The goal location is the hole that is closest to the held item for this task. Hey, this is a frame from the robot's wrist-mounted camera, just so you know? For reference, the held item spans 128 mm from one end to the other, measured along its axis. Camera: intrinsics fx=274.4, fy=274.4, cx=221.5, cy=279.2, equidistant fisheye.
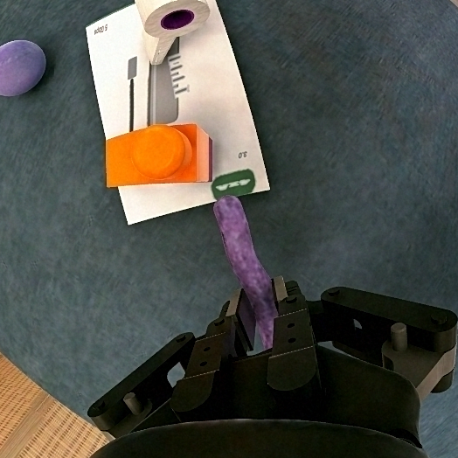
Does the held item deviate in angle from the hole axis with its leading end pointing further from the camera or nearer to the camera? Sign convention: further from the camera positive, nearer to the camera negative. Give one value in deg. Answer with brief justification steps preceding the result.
If it were straight, the held item would be seen about 91° from end-on
It's seen about 91° from end-on
Its tail end leans 91 - 91 = 0°
=> 0
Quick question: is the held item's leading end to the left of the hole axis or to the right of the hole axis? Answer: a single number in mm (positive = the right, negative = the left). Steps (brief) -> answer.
Leading end at [224, 195], hole at [177, 19]
Gap along the axis ≈ 114.9 mm
Pushed straight in, it lands at [163, 19]
Its miss has a component of 13.2 px to the left
Scale that way ≈ 1.73 px/mm
Offset = 13.2 / 1.73 = 7.6 mm
=> -7.6
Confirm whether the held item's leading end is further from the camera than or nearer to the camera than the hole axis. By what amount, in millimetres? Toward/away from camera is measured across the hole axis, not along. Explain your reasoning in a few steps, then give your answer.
Leading end at [224, 195], hole at [177, 19]
Gap along the axis ≈ 114.9 mm
Pushed straight in, it lands at [163, 19]
Its miss has a component of 4.5 px nearer to the camera
Scale that way ≈ 0.91 px/mm
Offset = 4.5 / 0.91 = 4.9 mm
=> nearer, 4.9 mm
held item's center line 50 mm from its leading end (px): [251, 282]
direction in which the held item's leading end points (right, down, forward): [-0.30, -0.90, -0.31]
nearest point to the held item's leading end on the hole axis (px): [238, 191]
